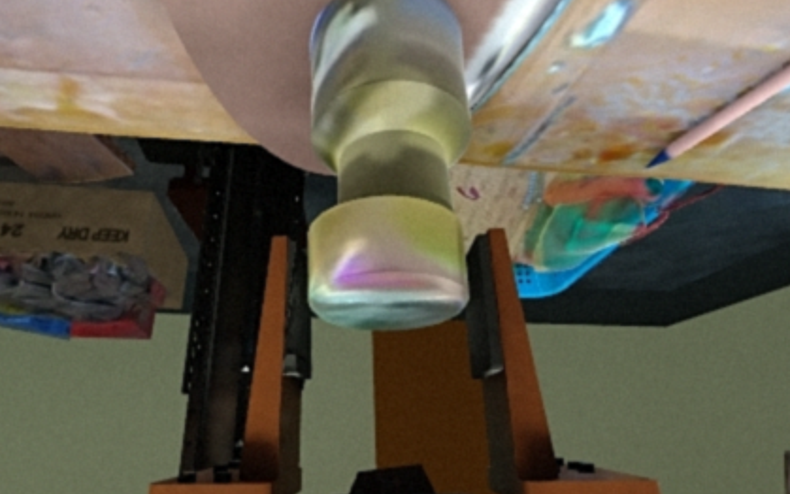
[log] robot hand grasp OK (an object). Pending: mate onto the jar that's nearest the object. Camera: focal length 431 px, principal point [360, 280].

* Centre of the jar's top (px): [395, 220]
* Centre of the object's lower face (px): [385, 239]
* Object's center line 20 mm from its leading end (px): [387, 301]
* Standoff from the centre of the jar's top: 10.5 mm
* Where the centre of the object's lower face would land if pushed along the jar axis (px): [383, 209]
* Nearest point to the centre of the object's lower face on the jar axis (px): [397, 249]
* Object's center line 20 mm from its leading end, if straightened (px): [387, 301]
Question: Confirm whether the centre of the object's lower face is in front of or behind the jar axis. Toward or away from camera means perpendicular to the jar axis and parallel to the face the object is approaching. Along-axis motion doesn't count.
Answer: In front
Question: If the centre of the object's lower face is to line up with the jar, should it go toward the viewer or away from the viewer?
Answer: Away
